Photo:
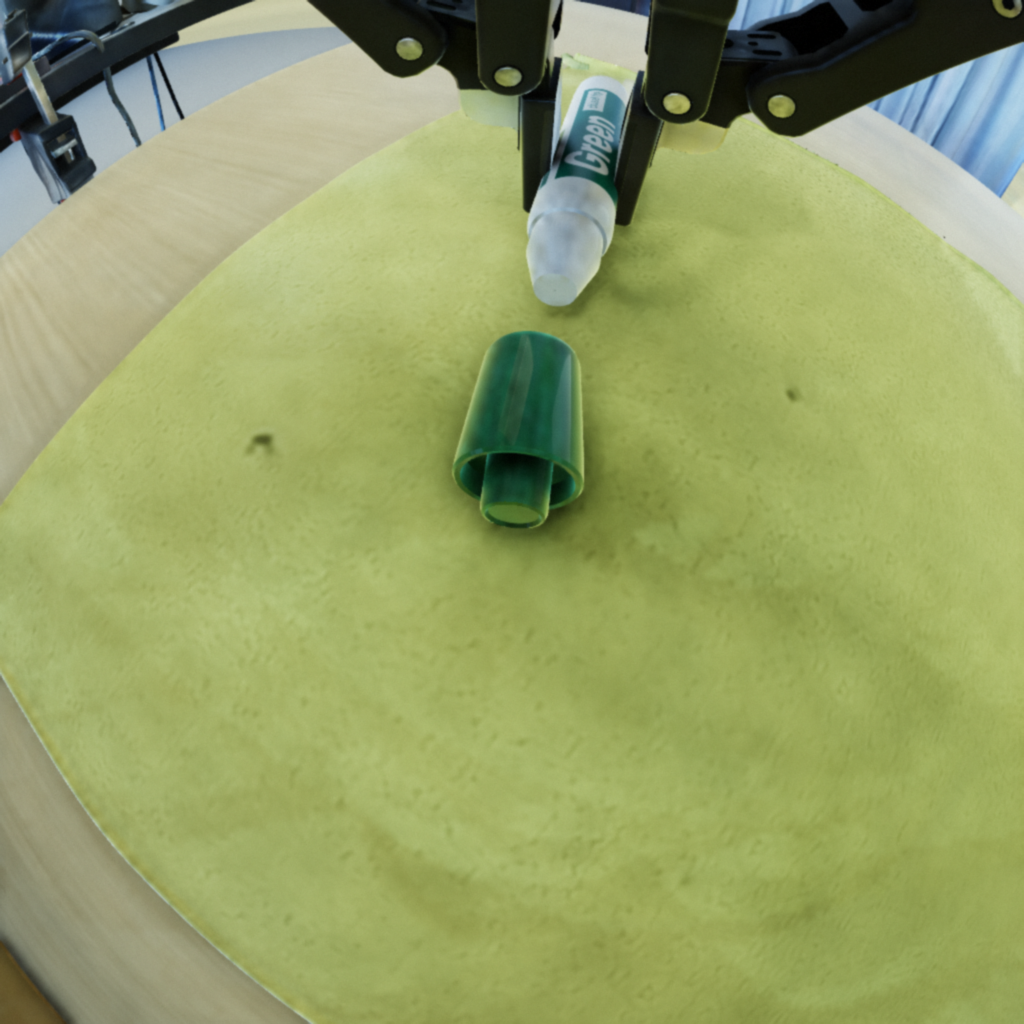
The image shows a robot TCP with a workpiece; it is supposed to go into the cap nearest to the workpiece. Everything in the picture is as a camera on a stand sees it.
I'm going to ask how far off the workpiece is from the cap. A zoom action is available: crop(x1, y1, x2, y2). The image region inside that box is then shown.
crop(390, 120, 710, 440)
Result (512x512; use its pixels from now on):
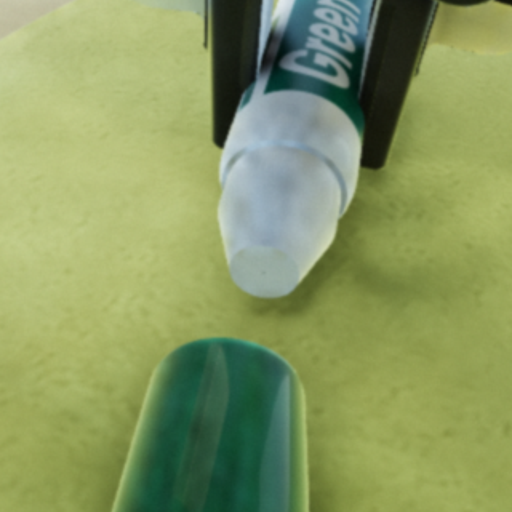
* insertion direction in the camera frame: [-0.12, 0.91, -0.41]
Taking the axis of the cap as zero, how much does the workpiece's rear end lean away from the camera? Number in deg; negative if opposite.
-1
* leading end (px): (264, 272)
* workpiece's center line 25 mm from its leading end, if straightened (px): (275, 156)
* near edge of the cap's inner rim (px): (232, 340)
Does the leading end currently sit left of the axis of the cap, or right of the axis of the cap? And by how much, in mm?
2.5 mm right
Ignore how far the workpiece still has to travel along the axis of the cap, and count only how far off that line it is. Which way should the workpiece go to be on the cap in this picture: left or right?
left
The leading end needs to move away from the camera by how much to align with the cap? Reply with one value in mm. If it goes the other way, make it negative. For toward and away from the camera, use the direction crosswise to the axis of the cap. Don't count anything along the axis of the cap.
3.7
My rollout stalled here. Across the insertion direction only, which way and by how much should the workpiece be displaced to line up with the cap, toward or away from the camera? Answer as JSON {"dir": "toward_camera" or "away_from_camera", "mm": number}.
{"dir": "away_from_camera", "mm": 3.7}
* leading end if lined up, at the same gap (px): (239, 293)
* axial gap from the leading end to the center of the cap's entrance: 15.1 mm
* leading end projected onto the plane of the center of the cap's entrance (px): (254, 368)
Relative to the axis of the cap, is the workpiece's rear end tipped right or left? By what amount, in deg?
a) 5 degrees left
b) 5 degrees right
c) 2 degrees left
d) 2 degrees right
b
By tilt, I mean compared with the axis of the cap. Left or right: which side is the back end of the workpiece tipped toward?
Right
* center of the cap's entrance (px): (227, 389)
